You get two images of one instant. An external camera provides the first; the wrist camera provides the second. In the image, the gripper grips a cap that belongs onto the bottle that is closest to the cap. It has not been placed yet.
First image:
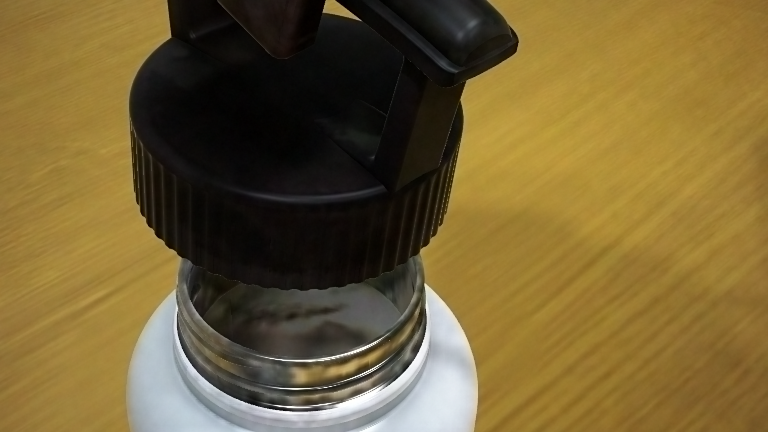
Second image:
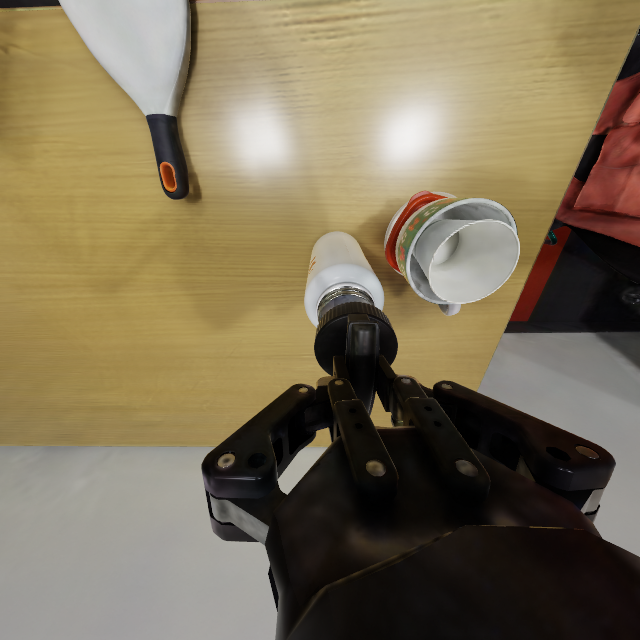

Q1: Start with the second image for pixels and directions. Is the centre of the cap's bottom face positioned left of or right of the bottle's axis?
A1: right
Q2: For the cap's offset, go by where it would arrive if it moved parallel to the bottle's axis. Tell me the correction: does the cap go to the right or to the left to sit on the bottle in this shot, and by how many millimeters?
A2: To the left, 3.1 millimeters
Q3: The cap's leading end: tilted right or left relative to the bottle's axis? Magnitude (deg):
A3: right, 1.4 degrees
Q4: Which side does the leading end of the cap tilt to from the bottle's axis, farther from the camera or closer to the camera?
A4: farther
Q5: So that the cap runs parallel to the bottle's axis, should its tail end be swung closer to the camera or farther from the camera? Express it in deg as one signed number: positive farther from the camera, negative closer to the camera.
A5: 2.6
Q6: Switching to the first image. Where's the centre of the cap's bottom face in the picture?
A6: (293, 181)
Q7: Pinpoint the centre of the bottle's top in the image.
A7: (302, 268)
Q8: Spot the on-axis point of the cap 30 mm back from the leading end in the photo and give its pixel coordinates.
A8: (301, 66)
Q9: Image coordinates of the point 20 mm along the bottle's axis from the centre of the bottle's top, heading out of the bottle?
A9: (303, 204)
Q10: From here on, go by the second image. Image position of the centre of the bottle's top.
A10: (347, 320)
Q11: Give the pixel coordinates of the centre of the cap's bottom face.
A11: (353, 335)
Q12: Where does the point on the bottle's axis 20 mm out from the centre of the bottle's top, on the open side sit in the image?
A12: (349, 331)
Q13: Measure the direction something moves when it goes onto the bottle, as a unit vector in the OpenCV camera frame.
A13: [0.02, -0.50, 0.86]
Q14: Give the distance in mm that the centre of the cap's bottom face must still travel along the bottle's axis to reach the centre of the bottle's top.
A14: 28.6 mm
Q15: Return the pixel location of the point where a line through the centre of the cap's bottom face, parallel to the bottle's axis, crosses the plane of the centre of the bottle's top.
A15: (350, 319)
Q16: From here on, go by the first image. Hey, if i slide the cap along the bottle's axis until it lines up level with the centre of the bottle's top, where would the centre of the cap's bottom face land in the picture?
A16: (293, 275)
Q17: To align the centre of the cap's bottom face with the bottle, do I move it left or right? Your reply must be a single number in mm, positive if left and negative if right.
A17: -2.1
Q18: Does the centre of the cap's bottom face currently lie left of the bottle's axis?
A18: yes
